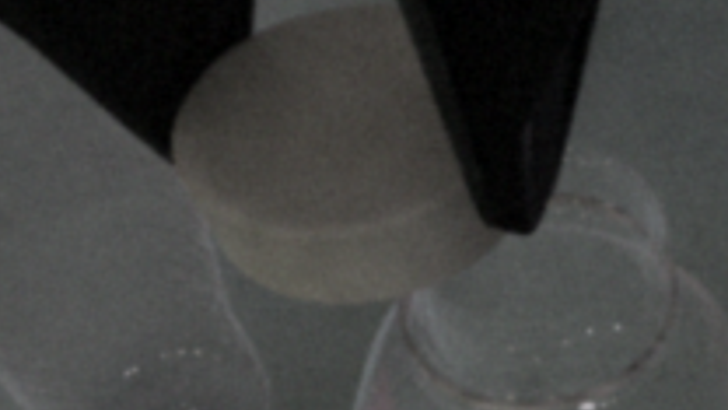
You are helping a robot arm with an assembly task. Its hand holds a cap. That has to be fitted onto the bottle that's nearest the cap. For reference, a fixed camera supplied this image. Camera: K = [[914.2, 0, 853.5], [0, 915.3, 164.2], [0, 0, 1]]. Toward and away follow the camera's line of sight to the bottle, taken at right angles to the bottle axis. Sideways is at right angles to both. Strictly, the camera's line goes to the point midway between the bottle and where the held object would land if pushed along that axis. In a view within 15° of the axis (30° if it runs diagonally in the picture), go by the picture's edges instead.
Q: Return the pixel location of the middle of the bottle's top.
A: (538, 226)
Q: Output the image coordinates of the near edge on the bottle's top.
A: (562, 326)
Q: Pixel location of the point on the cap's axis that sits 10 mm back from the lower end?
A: (364, 133)
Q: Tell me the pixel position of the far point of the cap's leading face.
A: (368, 77)
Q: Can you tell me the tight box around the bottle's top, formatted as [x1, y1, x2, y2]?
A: [402, 140, 663, 330]
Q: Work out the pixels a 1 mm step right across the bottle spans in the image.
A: 7.0
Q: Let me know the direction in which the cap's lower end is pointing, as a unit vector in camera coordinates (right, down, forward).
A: [-0.15, 0.64, 0.76]
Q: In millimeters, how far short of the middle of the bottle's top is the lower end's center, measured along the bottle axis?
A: 2.9 mm
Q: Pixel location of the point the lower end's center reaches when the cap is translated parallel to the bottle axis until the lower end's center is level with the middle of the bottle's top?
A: (384, 192)
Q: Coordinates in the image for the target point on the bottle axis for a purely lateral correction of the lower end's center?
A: (536, 213)
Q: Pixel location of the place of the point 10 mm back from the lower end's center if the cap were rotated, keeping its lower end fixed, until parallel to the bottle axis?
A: (368, 129)
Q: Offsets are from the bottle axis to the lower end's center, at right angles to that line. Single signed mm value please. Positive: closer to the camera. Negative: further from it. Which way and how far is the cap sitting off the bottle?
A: -12.0
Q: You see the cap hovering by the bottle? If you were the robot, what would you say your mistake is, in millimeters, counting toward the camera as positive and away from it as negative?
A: -12.0 mm
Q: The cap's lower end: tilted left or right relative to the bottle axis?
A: Right
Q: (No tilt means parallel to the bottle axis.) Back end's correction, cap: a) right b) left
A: a
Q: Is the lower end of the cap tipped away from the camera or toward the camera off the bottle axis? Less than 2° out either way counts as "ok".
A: Away
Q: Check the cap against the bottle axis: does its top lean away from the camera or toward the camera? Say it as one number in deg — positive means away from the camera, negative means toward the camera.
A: -4
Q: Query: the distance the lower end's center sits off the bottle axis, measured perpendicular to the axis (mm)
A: 23.3 mm
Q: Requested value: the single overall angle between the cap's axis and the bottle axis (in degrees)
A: 6°
